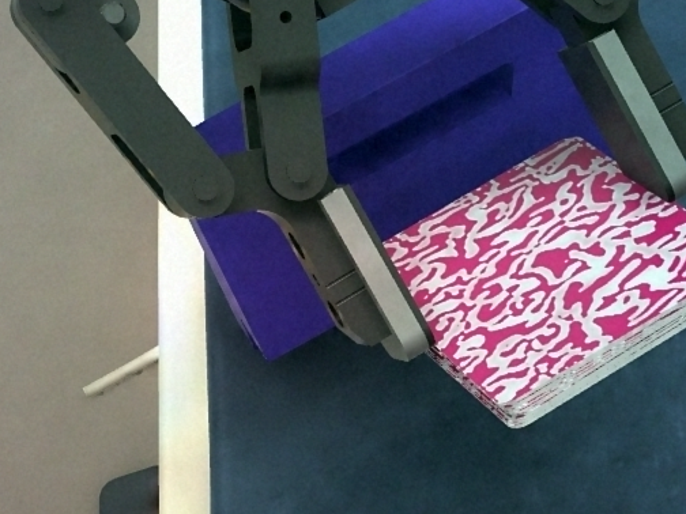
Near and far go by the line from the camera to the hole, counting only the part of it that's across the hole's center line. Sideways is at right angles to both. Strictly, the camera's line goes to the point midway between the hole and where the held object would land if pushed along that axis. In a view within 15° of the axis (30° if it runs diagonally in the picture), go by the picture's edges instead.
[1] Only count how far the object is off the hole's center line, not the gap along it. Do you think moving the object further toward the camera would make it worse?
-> Yes

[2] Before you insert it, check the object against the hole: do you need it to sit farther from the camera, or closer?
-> Farther

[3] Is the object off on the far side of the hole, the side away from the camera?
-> No

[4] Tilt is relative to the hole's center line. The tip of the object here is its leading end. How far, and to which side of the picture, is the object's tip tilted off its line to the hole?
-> 7° to the left

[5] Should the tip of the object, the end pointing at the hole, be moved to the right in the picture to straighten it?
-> Yes

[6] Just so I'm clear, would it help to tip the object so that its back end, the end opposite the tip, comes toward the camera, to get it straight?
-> No

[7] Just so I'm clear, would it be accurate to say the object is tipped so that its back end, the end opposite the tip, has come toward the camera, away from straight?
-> Yes

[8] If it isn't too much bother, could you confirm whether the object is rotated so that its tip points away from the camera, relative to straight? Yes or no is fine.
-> Yes
